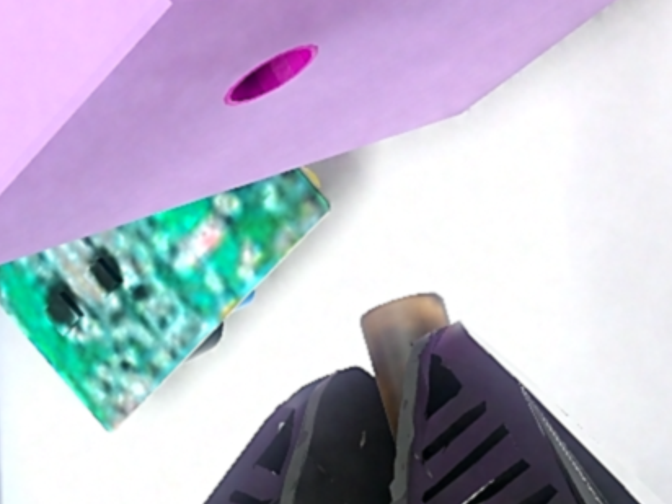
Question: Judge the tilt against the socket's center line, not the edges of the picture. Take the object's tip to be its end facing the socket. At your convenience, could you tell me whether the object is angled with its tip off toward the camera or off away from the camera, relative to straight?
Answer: Away
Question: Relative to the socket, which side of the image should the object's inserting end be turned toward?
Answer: Left
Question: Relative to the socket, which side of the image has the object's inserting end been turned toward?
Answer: Right
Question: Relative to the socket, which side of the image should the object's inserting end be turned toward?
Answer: Left
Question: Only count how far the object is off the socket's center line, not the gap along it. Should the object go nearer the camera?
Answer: No
